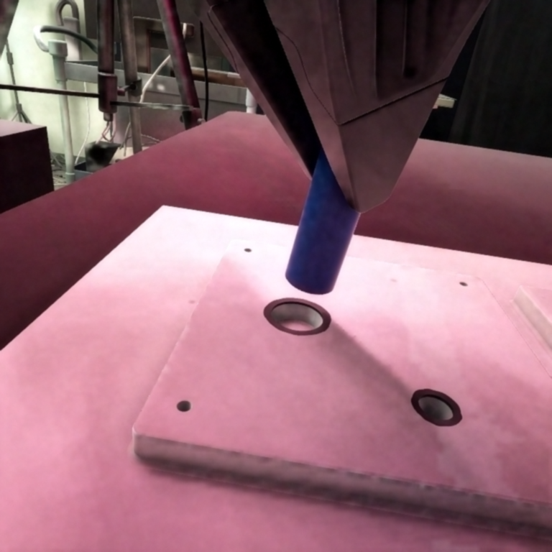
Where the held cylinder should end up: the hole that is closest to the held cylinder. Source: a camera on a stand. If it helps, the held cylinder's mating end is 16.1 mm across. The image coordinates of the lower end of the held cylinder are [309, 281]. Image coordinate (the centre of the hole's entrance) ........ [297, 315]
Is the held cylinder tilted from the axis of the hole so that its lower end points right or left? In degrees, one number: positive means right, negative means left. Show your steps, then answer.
Lower end at [309, 281]
30 mm back along its center line: [337, 192]
If it were straight, that would be at [325, 188]
The difference has a component of 12.4 px right
At about 3.55 px/mm, that's 12.4 / 3.55 = 3.5 mm
Its top leans asin(3.5 / 30) = 7° that way, so its lower end points left
Answer: -7
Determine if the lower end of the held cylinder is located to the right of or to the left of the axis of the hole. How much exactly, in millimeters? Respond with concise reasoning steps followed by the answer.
Lower end at [309, 281], hole at [297, 315]
Gap along the axis ≈ 12.1 mm
Pushed straight in, it lands at [303, 313]
Its miss has a component of 5.6 px right
Scale that way ≈ 3.06 px/mm
Offset = 5.6 / 3.06 = 1.8 mm
Answer: 1.8 mm right
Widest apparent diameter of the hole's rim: 53 px
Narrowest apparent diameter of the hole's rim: 28 px
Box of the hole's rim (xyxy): [271, 301, 323, 330]
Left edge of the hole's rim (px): [271, 310]
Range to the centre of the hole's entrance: 13.9 cm
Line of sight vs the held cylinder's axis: 61°
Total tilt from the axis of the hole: 7°
